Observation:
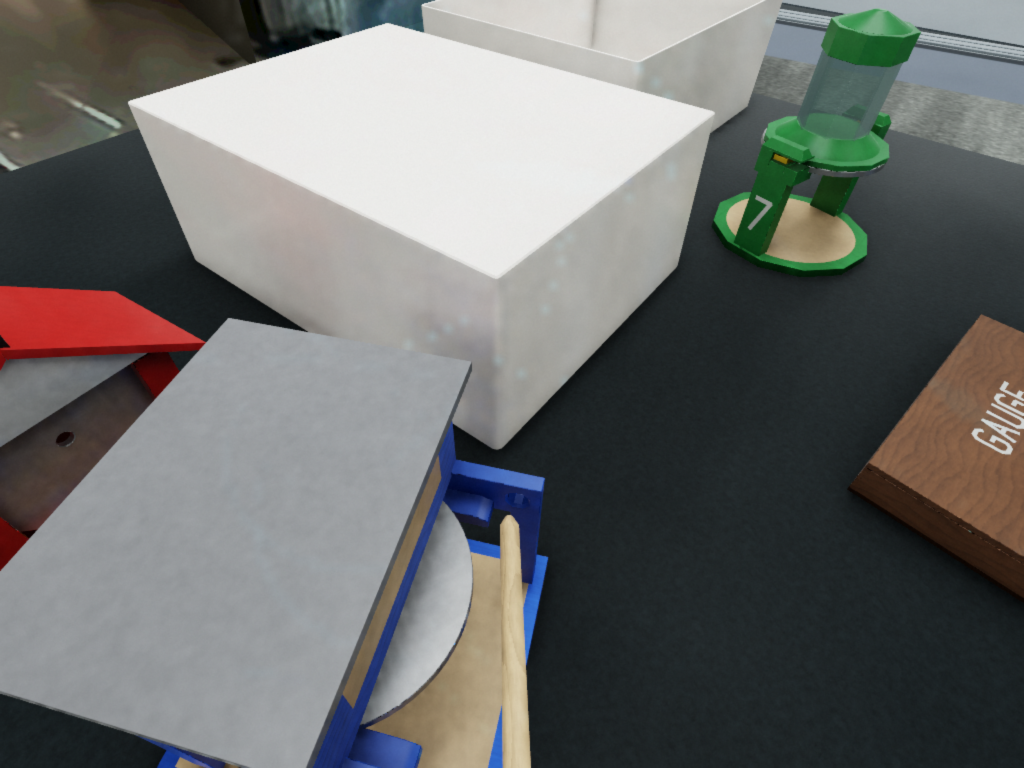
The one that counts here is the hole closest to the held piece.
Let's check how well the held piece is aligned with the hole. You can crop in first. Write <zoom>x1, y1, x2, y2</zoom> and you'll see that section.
<zoom>400, 440, 540, 580</zoom>
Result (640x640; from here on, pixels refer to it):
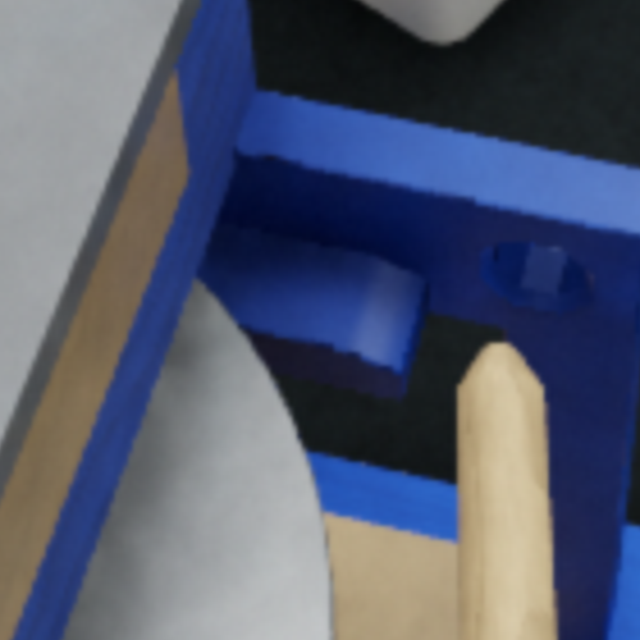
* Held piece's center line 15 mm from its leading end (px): [502, 478]
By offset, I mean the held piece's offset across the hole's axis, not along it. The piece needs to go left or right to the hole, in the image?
Right
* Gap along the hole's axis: 15 mm
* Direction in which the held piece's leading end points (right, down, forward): [-0.03, -0.54, 0.84]
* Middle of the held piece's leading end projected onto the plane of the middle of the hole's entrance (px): [533, 222]
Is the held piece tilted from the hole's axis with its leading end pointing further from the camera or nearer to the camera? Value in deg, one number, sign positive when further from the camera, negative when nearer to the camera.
+16
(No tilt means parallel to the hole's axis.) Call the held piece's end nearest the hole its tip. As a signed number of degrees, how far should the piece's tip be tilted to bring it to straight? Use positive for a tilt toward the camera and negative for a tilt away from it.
+16°
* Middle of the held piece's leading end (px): [498, 353]
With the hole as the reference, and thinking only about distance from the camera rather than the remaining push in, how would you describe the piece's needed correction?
Further from the camera
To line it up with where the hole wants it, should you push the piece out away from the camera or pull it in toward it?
Push out
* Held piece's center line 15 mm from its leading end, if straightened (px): [460, 498]
